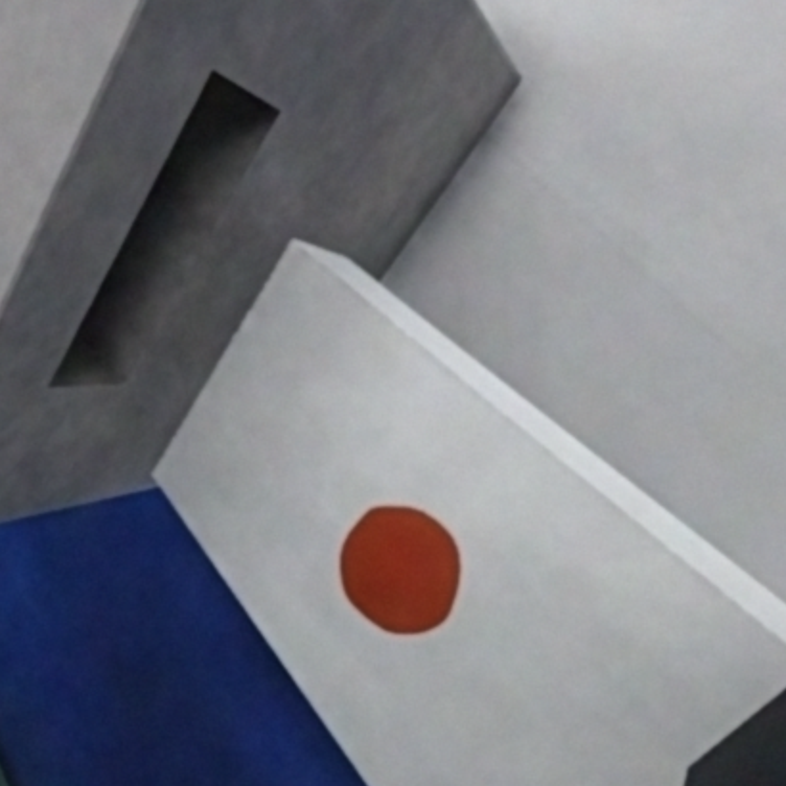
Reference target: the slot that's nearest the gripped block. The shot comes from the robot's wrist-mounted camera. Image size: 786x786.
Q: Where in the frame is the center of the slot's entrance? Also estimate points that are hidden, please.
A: (160, 253)

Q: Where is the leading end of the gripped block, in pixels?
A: (244, 370)

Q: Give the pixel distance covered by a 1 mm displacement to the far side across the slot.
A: 3.6

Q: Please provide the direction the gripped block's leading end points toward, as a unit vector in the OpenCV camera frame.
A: [-0.53, -0.62, 0.57]

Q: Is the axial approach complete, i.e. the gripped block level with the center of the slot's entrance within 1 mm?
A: no

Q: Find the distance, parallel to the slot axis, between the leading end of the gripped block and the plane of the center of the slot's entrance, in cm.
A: 1.45 cm

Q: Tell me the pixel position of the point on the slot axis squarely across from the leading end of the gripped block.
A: (216, 302)

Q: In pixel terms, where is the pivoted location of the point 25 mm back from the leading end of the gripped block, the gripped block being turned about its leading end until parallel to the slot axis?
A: (337, 456)

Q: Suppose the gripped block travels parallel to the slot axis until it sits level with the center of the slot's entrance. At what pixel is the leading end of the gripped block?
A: (197, 325)

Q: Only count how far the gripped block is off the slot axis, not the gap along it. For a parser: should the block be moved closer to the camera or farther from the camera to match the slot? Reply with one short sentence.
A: It should be moved closer to the camera.

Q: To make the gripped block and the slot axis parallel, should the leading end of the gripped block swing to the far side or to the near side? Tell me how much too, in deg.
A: near side, 10 degrees

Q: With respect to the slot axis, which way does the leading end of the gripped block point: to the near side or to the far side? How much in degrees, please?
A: far side, 10 degrees

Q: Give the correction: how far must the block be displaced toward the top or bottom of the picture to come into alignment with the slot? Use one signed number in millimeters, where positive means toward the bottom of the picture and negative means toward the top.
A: -5.3 mm

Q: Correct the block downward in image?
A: No

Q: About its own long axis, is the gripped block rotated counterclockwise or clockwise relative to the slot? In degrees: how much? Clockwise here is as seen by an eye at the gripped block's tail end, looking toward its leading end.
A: counterclockwise, 2 degrees

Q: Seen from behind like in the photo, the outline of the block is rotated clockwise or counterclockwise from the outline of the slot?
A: counterclockwise
